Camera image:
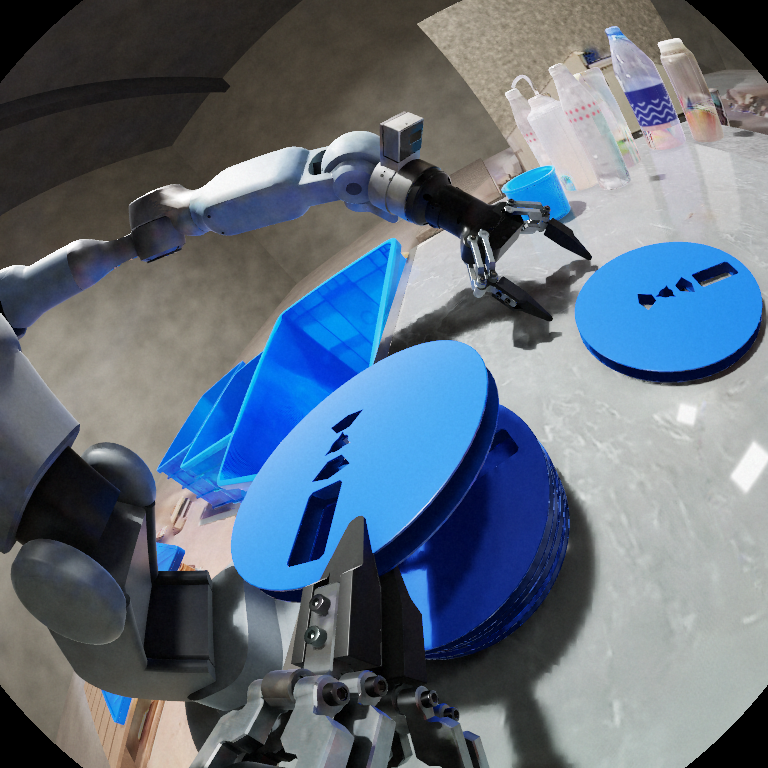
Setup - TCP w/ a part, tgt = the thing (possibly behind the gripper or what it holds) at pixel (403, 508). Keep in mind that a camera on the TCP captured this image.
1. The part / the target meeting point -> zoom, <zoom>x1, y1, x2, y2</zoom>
<zoom>120, 290, 590, 760</zoom>
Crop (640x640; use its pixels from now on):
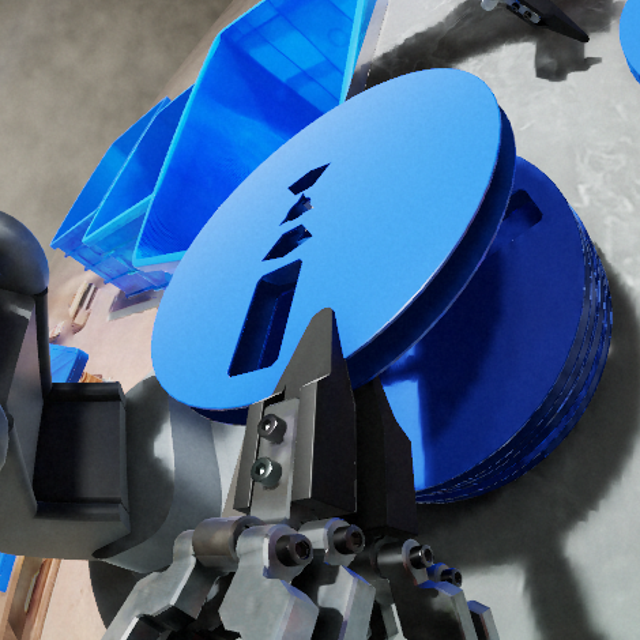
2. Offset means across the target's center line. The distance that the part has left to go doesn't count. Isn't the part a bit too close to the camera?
No
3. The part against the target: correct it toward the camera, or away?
toward the camera
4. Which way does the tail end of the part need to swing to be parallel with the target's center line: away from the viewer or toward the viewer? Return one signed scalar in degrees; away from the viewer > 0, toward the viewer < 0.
-7
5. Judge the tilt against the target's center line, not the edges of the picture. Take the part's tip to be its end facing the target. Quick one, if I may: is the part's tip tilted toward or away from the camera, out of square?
Toward
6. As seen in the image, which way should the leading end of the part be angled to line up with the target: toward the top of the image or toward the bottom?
top
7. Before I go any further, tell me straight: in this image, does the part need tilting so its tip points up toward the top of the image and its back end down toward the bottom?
Yes
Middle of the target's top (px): (386, 297)
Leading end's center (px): (316, 227)
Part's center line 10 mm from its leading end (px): (300, 211)
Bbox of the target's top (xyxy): [248, 145, 585, 496]
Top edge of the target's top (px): (499, 147)
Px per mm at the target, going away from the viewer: 1.6
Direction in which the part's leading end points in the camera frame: [0.59, 0.73, 0.34]
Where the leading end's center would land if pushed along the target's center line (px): (377, 277)
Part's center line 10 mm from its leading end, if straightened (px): (300, 214)
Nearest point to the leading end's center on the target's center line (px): (323, 248)
